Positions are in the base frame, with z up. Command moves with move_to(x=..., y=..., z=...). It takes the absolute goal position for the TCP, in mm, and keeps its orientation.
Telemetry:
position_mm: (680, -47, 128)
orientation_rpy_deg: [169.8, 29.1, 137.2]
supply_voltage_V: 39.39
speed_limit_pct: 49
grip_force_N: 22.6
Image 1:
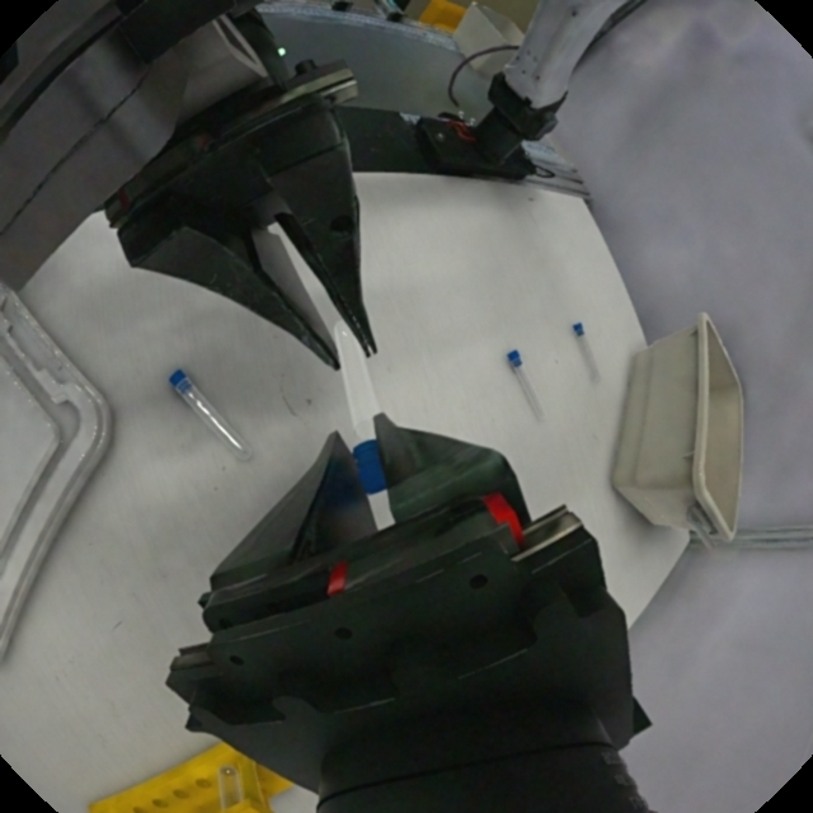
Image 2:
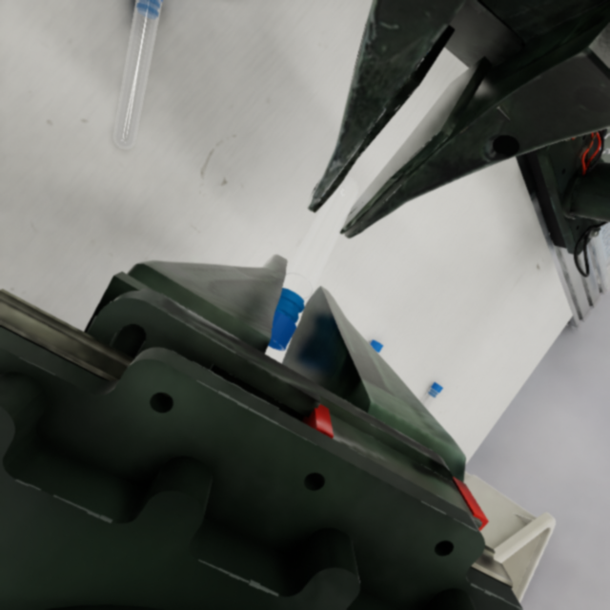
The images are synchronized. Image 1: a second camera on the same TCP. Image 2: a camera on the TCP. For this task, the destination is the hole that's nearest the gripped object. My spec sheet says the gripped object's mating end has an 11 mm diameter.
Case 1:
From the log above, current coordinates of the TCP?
(680, -47, 128)
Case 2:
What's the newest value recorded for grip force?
22.6 N
